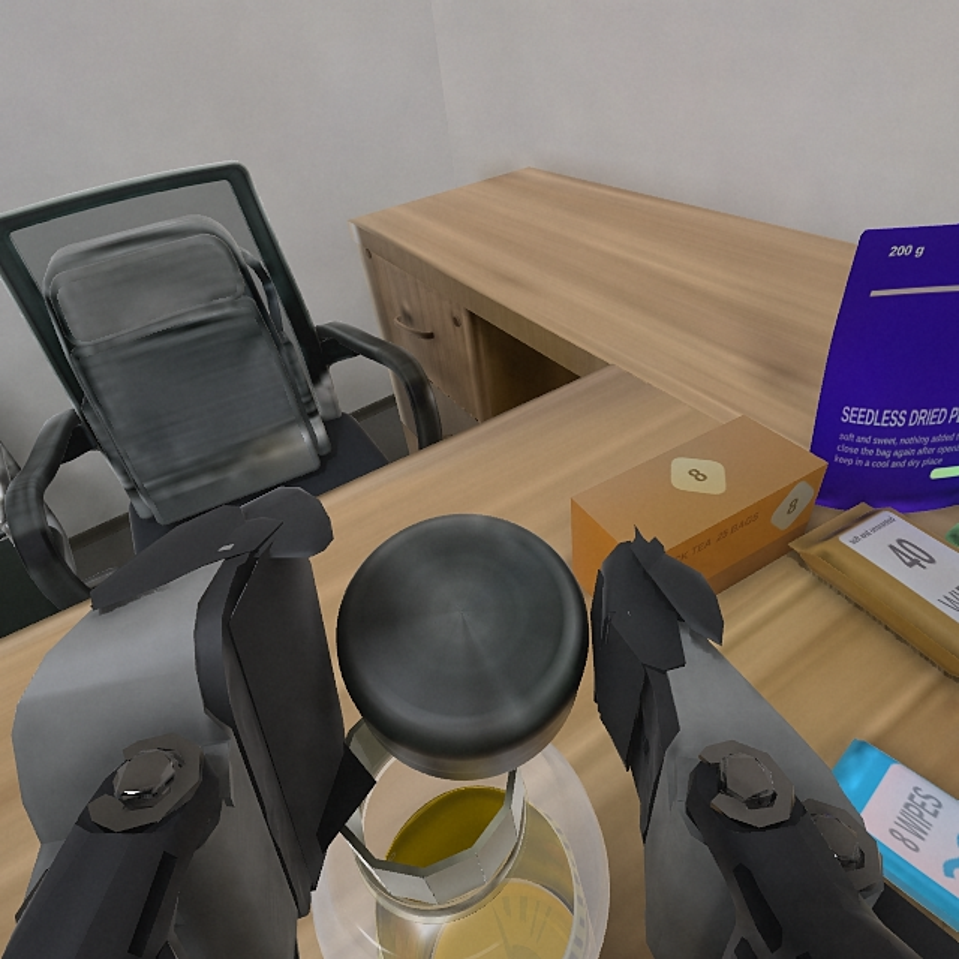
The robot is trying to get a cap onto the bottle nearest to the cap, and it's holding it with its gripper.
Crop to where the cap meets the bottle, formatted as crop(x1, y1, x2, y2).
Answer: crop(250, 459, 750, 959)
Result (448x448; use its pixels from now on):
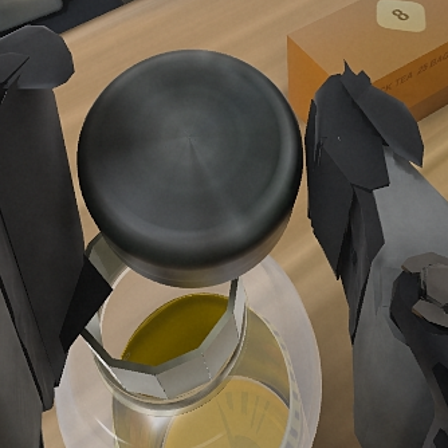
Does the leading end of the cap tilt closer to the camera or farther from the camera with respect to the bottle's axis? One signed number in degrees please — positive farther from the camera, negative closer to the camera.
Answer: 13
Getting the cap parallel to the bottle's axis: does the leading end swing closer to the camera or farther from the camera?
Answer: closer
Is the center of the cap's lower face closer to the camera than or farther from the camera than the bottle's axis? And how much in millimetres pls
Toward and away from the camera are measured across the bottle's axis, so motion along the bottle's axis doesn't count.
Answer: farther, 8.0 mm
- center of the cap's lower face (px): (193, 177)
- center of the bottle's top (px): (155, 276)
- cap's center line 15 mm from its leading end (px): (190, 147)
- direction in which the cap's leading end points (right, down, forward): [0.02, 0.61, 0.79]
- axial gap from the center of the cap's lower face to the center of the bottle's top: 17.1 mm
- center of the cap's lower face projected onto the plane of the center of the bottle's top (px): (203, 219)
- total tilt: 13 deg
